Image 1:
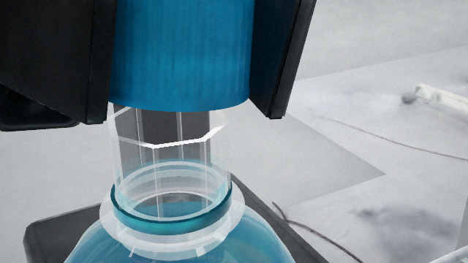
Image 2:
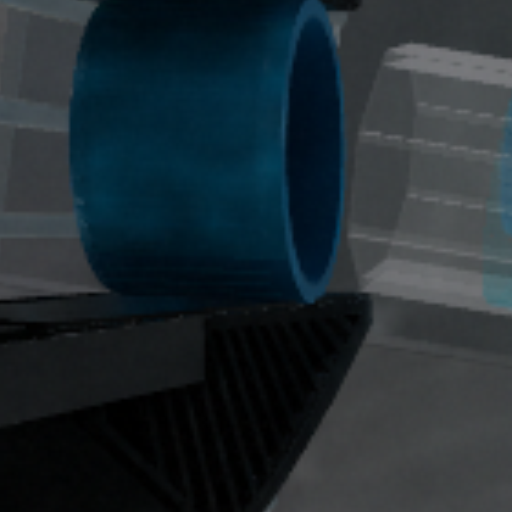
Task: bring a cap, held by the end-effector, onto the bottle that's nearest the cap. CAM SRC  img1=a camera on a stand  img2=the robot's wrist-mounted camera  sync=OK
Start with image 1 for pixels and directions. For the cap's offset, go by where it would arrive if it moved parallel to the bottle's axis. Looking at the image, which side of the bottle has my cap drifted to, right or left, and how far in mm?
Right, 0.9 mm
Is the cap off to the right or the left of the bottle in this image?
The right
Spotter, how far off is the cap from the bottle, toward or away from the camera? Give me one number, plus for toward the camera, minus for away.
+3.0 mm
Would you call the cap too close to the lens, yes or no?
Yes
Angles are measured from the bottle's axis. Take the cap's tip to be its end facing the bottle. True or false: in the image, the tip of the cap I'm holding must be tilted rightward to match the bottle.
True
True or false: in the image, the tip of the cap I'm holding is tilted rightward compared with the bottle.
False
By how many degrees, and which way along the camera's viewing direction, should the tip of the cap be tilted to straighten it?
7° away from the camera
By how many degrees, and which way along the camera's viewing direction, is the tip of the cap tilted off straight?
7° toward the camera
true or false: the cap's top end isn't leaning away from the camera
false
